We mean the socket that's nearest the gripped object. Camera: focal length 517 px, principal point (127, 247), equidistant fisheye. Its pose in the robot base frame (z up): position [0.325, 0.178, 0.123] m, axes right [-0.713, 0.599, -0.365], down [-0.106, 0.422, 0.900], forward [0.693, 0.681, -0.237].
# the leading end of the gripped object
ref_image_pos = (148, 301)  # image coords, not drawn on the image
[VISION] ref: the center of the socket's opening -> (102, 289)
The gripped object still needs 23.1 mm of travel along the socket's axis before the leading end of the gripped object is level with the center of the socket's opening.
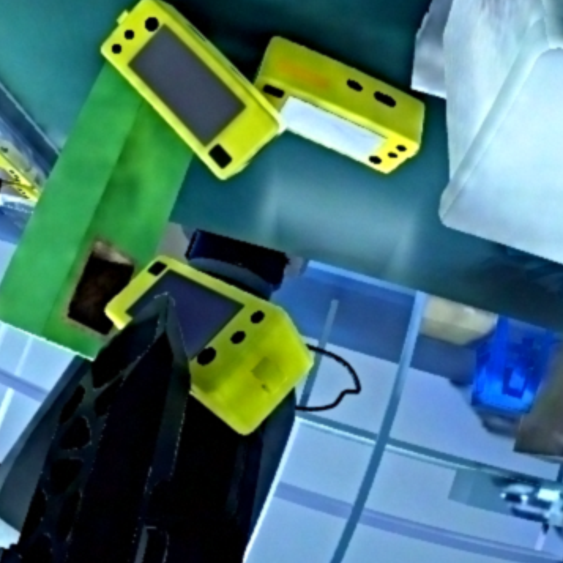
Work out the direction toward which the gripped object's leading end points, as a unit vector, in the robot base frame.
[0.93, 0.28, -0.24]
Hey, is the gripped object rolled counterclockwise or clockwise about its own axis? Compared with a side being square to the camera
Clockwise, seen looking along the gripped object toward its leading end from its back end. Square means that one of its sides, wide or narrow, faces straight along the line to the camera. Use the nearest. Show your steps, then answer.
Across its leading end, its midline runs from (119, 328) to (175, 274)
Square to the camera, that would run from (126, 334) to (169, 268)
So it's rolled about 15° clockwise
So: clockwise
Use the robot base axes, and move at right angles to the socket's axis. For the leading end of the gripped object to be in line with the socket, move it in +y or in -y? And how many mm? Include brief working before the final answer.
Move down in the image ≈ -0.2 mm, along [0.00, 0.21, 0.98]
Move away from the camera ≈ 1.7 mm, along [0.00, 0.98, -0.21]
y: -0.2 × 0.21 + 1.7 × 0.98 = 1.6 mm
So: 1.6 mm +y
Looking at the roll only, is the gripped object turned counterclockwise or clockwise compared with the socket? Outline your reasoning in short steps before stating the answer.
Across its leading end, its midline runs from (119, 328) to (175, 274)
Matched to the socket, that would run from (128, 335) to (168, 267)
So it's rolled about 18° clockwise
So: clockwise
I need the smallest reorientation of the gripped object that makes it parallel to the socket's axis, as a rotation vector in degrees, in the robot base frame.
[0, -14, -16]
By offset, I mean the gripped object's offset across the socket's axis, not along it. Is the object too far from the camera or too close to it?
Too close to the camera, by 1.7 mm.
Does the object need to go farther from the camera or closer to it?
Farther from the camera, by 1.7 mm.
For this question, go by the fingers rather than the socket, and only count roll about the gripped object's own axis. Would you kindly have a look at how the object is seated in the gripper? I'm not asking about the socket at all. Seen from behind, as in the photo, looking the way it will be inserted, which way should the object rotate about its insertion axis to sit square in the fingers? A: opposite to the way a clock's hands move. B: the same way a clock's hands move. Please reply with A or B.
A
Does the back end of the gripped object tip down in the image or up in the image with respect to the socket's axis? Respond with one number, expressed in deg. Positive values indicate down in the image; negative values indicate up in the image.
10
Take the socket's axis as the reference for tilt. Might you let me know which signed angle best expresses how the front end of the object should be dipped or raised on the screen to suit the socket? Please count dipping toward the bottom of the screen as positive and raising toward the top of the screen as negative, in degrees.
+10°
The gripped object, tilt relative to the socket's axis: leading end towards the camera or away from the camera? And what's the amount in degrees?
19° away
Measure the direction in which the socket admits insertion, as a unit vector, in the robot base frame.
[1.00, 0.00, 0.00]
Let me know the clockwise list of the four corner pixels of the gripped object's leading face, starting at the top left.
(101, 308), (159, 252), (191, 294), (137, 348)
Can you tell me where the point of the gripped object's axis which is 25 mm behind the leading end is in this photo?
(187, 326)
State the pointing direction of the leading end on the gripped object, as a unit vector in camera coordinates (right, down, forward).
[-0.41, -0.20, 0.89]
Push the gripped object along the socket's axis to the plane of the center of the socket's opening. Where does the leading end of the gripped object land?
(99, 289)
